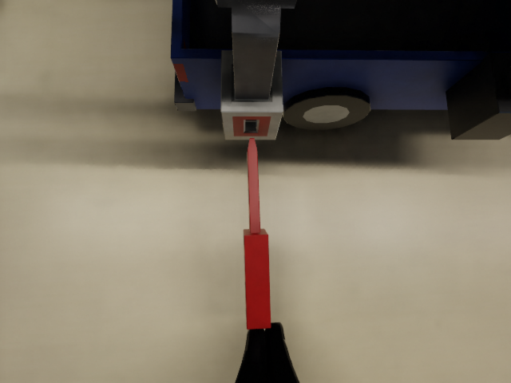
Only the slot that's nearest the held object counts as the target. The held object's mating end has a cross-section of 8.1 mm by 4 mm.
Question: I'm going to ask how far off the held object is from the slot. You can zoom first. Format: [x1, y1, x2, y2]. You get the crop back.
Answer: [190, 110, 300, 220]
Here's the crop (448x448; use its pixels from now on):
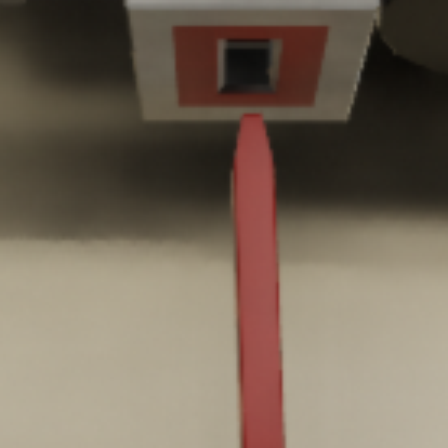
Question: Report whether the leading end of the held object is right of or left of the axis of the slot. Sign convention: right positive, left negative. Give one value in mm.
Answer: 0.2
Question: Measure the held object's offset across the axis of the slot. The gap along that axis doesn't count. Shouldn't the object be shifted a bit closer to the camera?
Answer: Yes
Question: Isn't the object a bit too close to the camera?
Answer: No
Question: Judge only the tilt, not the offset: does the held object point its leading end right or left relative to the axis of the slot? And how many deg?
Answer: 1 degree left
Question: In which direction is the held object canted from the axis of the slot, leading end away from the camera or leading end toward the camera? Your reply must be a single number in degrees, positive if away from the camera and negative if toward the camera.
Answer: -11
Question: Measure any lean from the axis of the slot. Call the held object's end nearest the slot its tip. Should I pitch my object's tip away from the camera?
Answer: Yes.
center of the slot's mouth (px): x=248, y=67
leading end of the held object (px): x=250, y=116
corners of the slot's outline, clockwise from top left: x=223, y=41, x=278, y=41, x=270, y=91, x=221, y=90
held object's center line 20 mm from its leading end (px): x=256, y=317
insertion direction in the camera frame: [-0.01, -0.98, 0.17]
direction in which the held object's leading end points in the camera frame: [-0.03, -1.00, -0.02]
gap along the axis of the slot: 3.1 mm
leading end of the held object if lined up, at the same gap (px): x=248, y=98
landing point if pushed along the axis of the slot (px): x=250, y=86
